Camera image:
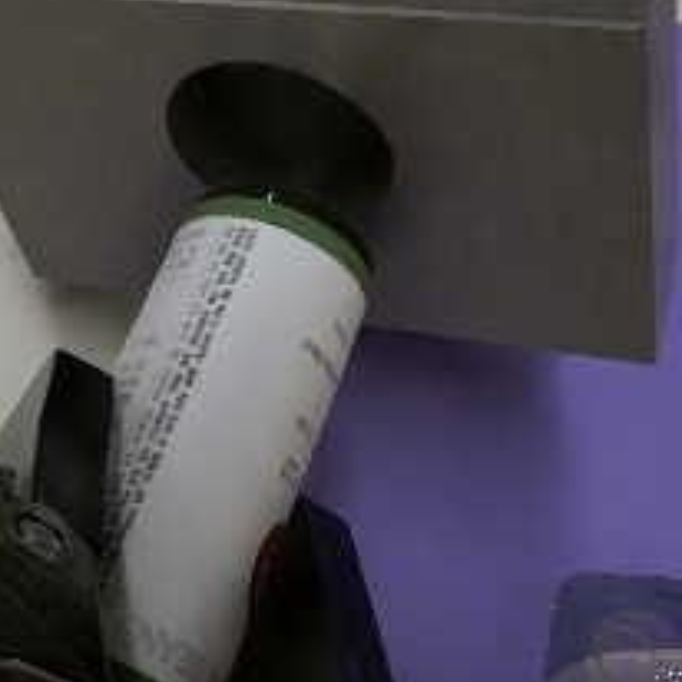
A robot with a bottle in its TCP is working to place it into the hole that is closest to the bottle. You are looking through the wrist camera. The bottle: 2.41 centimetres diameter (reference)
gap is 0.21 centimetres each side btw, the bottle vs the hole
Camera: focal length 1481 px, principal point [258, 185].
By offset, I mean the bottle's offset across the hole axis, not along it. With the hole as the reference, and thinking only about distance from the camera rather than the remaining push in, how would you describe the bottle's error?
Further from the camera than the target
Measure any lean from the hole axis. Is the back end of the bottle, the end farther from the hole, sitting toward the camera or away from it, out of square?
Away from it
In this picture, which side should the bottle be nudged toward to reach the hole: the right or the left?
It should be nudged toward the left.
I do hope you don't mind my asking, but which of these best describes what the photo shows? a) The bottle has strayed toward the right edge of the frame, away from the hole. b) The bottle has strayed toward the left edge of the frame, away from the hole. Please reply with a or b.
a
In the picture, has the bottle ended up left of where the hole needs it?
No
